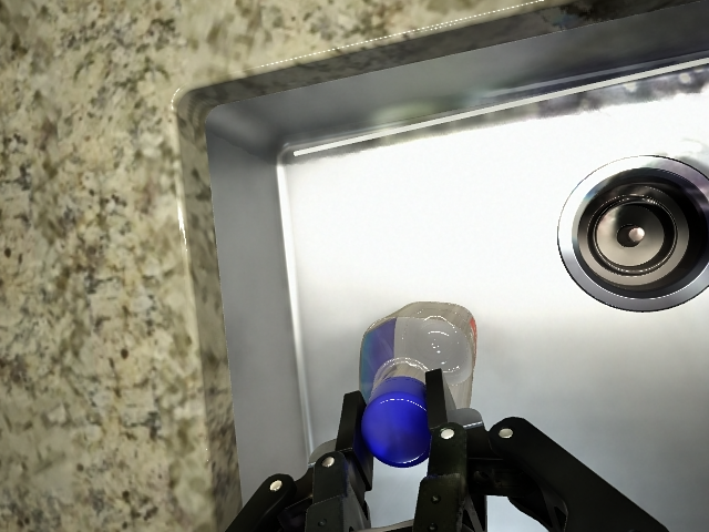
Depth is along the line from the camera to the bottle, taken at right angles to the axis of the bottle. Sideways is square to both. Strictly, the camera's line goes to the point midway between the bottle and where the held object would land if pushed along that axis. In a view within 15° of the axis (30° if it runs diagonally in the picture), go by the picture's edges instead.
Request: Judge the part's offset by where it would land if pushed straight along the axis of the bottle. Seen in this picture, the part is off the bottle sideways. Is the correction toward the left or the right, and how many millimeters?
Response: Toward the left, 5.0 mm
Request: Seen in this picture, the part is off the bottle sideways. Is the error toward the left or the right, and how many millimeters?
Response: Toward the right, 5.0 mm
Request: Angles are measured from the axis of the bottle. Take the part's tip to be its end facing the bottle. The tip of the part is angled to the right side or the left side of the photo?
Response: It is angled to the left side.
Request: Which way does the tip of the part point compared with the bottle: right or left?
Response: Left
